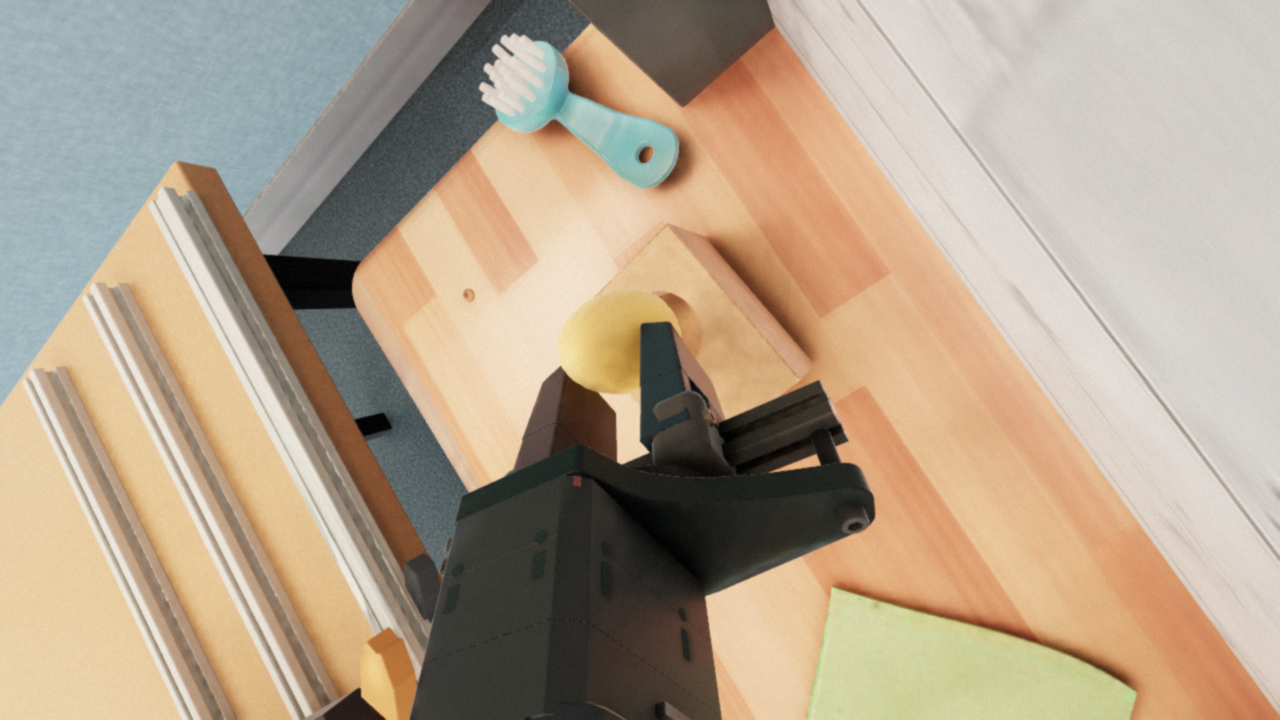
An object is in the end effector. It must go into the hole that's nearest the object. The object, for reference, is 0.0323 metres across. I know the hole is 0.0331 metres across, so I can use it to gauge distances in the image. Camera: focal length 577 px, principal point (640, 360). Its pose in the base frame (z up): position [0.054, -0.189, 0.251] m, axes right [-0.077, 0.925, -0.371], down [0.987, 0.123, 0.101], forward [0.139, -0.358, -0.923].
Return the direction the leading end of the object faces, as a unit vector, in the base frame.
[0.01, -0.05, -1.00]

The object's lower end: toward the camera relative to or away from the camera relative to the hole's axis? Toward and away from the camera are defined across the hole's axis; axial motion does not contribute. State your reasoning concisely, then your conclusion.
Leading end at (632, 340), hole at (657, 335)
Gap along the axis ≈ 32.0 mm
Pushed straight in, it lands at (665, 334)
Its miss has a component of 7.7 px toward the camera
Scale that way ≈ 2.54 px/mm
Offset = 7.7 / 2.54 = 3.0 mm
=> Toward

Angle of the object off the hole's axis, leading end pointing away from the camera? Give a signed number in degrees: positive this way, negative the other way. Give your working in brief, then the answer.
Leading end at (632, 340)
30 mm back along its center line: (595, 347)
If it were straight, that would be at (589, 347)
The difference has a component of 5.4 px toward the camera
At about 3.31 px/mm, that's 5.4 / 3.31 = 1.6 mm
Its back end leans asin(1.6 / 30) = 3° that way, so its leading end points away from the camera
=> 3

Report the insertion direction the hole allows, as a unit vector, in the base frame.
[0.00, 0.00, -1.00]

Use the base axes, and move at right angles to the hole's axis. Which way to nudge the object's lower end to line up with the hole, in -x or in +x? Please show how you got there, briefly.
Move down in the image ≈ 0.1 mm, along [0.96, 0.27, 0.00]
Move away from the camera ≈ 3.0 mm, along [0.27, -0.96, 0.00]
x: 0.1 × 0.96 + 3.0 × 0.27 = 0.9 mm
=> +x

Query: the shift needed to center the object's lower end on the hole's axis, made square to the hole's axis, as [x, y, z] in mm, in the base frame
[0.9, -2.9, 0.0]

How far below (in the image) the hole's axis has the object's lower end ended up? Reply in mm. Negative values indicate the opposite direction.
-0.1
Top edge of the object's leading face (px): (623, 289)
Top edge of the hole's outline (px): (649, 291)
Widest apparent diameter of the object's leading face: 102 px
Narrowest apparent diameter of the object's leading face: 95 px
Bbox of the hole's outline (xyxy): [617, 291, 701, 380]
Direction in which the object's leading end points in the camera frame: [0.32, -0.09, 0.94]
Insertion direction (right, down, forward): [0.37, -0.10, 0.92]
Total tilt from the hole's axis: 3 degrees
